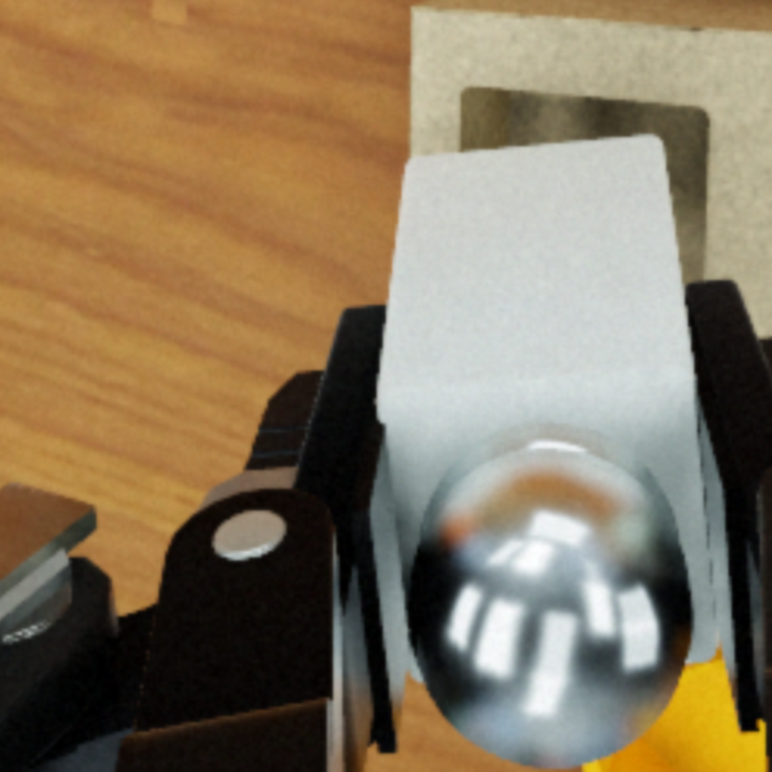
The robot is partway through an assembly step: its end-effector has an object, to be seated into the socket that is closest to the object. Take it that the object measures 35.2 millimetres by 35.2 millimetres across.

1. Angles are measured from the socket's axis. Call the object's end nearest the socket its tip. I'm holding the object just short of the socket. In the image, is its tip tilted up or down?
Up
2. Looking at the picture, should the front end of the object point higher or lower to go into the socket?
lower
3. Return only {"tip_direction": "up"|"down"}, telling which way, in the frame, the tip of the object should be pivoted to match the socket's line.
{"tip_direction": "down"}
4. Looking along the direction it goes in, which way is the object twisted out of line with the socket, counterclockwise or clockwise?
It's twisted 6.6° counterclockwise out of line.
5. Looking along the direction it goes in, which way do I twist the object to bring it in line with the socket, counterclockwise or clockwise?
Twist it 6.6° clockwise.
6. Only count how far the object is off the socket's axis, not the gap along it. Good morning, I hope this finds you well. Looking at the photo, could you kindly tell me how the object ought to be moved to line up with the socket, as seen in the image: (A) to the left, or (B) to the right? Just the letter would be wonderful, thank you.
B
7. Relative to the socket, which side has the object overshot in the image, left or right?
Left
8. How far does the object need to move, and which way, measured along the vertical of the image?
3 mm toward the top
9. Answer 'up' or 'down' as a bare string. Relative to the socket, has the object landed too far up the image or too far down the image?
down
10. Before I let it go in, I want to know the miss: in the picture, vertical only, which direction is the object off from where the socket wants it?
Down
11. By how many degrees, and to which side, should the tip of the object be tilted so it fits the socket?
16.3° to the right
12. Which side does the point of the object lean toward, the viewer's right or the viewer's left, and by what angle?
The viewer's left, 16.3°
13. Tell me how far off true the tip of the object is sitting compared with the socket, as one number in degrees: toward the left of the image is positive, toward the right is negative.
16.3°
